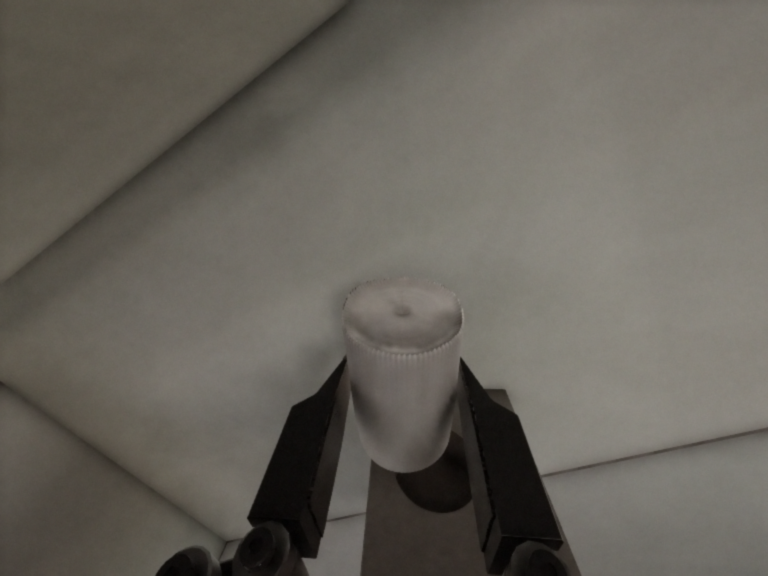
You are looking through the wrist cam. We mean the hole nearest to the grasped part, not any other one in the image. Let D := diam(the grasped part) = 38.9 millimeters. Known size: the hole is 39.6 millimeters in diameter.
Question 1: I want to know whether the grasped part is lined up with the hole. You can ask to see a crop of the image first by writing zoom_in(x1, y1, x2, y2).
zoom_in(290, 236, 630, 576)
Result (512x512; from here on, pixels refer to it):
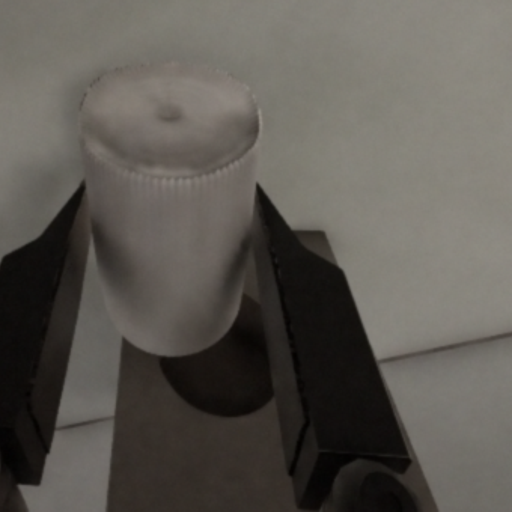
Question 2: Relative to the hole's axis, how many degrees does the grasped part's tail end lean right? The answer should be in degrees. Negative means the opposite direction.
0
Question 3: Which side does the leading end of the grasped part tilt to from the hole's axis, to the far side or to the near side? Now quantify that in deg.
Far side, 7°
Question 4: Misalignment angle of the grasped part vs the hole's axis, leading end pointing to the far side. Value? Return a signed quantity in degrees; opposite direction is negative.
7
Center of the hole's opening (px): (219, 342)
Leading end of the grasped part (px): (171, 285)
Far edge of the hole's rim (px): (219, 285)
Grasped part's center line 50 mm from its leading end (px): (168, 155)
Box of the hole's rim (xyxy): [155, 285, 285, 417]
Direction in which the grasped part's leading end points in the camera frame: [0.05, 0.82, 0.57]
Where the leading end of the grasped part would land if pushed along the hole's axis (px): (171, 341)
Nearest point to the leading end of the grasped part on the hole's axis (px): (224, 285)
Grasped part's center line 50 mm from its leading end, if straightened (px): (171, 136)
